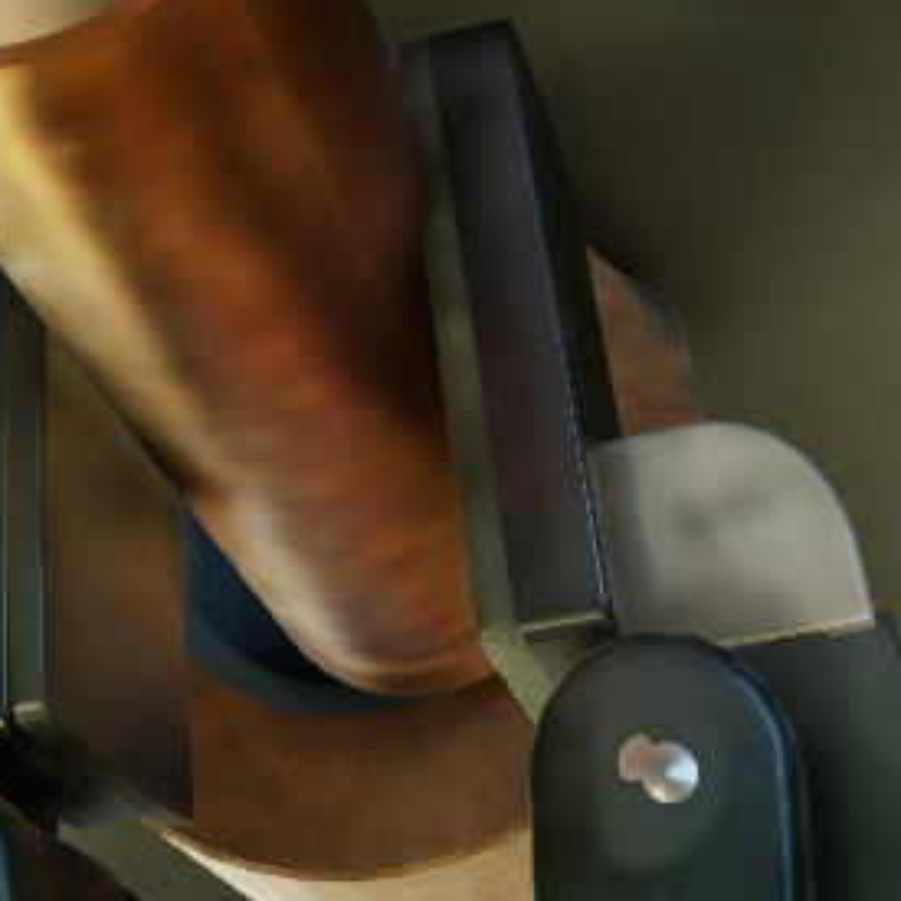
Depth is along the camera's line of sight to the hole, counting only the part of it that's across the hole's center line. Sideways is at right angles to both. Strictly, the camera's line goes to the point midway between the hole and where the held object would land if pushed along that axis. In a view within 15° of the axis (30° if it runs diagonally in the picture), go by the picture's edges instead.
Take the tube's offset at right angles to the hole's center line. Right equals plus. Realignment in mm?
-2.9 mm
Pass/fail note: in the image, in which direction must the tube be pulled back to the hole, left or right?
Left
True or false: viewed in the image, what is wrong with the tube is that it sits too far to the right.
True
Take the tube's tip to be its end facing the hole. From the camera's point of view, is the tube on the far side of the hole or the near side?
The near side
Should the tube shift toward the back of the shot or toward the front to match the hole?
Toward the back
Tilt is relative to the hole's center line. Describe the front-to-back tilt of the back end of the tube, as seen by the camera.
Leaning away from the camera
